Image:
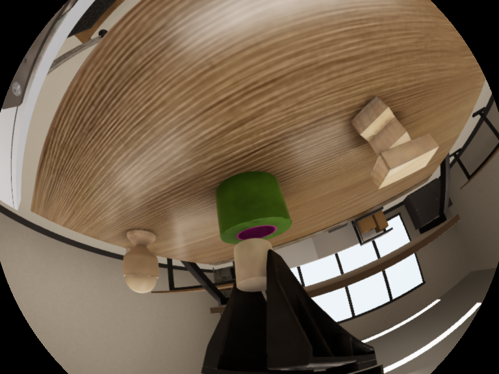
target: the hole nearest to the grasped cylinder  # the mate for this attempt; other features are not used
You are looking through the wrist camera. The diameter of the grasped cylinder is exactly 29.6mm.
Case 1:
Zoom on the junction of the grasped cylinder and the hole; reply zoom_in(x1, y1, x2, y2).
zoom_in(200, 200, 300, 300)
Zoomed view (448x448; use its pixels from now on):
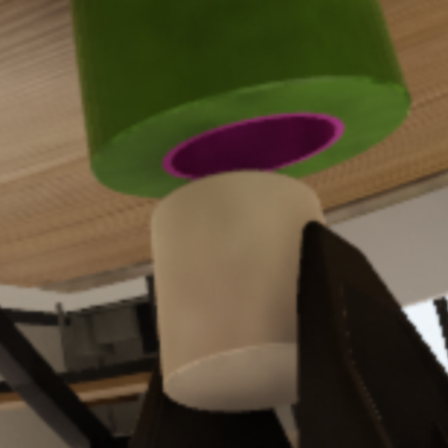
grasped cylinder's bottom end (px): (236, 217)
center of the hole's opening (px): (254, 149)
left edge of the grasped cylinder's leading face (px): (150, 230)
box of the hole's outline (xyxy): [171, 116, 336, 177]
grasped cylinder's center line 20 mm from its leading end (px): (251, 322)
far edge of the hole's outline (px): (257, 171)
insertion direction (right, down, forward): [-0.19, -0.83, 0.53]
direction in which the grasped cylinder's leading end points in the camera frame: [-0.11, -0.63, 0.77]
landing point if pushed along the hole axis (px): (221, 146)
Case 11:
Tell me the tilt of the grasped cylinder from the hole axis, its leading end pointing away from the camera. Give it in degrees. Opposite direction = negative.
19
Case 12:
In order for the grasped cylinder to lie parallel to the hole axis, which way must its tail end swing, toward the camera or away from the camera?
away
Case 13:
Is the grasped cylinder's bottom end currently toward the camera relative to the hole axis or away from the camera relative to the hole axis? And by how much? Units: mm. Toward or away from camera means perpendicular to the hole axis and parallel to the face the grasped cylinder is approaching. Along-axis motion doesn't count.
6 mm toward
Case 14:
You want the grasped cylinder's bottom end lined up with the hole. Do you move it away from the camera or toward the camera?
away
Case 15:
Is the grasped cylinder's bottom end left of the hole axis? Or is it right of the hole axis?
left
